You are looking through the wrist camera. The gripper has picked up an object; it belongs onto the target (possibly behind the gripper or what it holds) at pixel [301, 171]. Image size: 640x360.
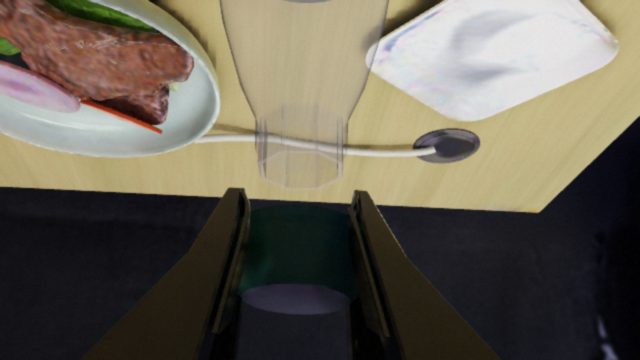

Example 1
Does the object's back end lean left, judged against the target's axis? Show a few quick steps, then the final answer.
Leading end at (300, 230)
10 mm back along its center line: (297, 266)
If it were straight, that would be at (299, 266)
The difference has a component of 1.4 px left
At about 3.96 px/mm, that's 1.4 / 3.96 = 0.4 mm
Its back end leans asin(0.4 / 10) = 2° that way, so its leading end points right
So: Yes
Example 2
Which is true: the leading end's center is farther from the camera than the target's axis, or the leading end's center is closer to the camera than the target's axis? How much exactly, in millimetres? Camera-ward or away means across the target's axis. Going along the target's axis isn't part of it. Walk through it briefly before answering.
Leading end at (300, 230), target at (301, 171)
Gap along the axis ≈ 18.8 mm
Pushed straight on, it lands at (301, 166)
Its miss has a component of 5.0 px closer to the camera
Scale that way ≈ 1.69 px/mm
Offset = 5.0 / 1.69 = 3.0 mm
So: 3.0 mm closer
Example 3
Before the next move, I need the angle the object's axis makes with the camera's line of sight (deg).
68
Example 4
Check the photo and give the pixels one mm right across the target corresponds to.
3.6
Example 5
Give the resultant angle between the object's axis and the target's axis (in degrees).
2
